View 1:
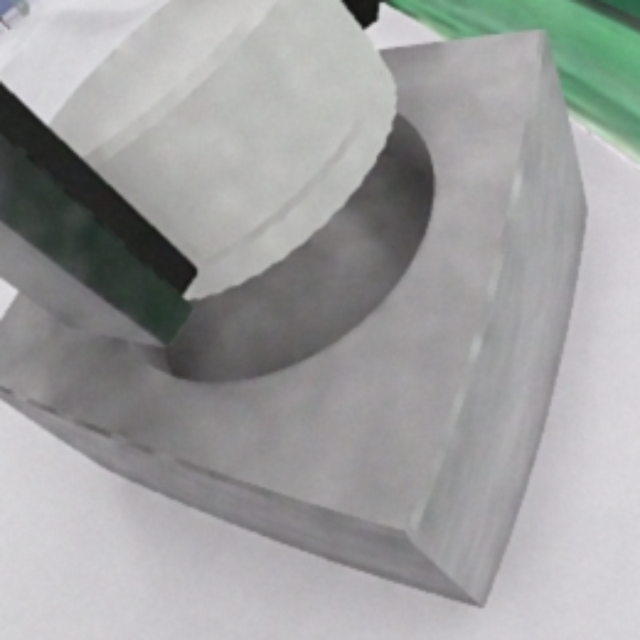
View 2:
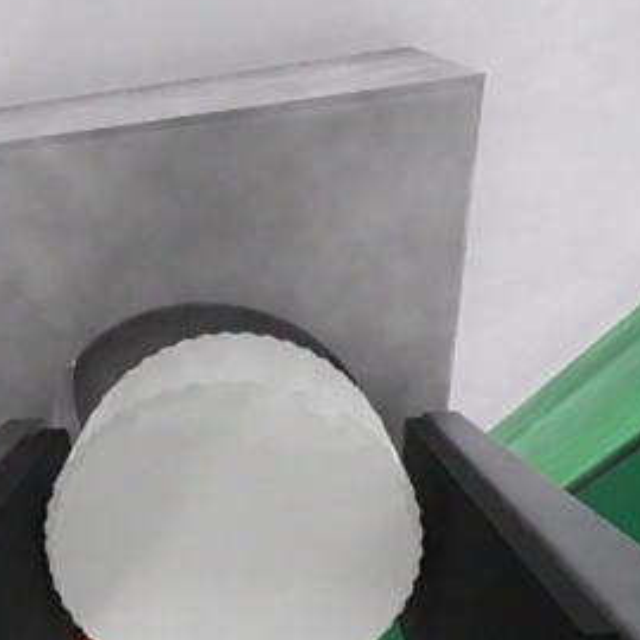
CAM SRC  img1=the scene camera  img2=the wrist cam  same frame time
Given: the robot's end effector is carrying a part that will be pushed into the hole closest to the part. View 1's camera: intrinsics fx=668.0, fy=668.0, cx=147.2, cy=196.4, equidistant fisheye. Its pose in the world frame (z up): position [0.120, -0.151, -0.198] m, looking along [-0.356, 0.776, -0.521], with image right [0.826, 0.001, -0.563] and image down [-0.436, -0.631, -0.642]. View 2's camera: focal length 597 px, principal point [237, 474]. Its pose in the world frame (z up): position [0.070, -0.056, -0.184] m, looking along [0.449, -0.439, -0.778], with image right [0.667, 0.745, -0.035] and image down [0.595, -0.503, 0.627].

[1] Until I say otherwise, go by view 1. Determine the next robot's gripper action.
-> Swing the part's tail end 5° to the right and 11° nearer to the camera, pivoting on its leading end. Move the part 3.0 mm to the left and 1.8 mm nearer to the camera. Then slide it straight in.
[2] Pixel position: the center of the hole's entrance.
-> [261, 221]
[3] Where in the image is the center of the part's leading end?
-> [255, 169]
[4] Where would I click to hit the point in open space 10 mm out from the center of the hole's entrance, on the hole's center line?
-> [219, 165]
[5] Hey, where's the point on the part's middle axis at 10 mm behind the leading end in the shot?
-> [200, 107]
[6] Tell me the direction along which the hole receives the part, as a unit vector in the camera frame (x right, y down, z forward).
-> [0.56, 0.64, 0.52]
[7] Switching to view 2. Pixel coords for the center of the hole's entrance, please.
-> [211, 453]
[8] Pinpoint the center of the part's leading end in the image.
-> [235, 480]
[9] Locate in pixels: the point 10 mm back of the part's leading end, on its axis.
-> [234, 521]
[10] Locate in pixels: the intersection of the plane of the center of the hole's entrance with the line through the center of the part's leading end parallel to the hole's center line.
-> [236, 454]
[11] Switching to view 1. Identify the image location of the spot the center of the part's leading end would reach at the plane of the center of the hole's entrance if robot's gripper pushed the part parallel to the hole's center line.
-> [276, 199]
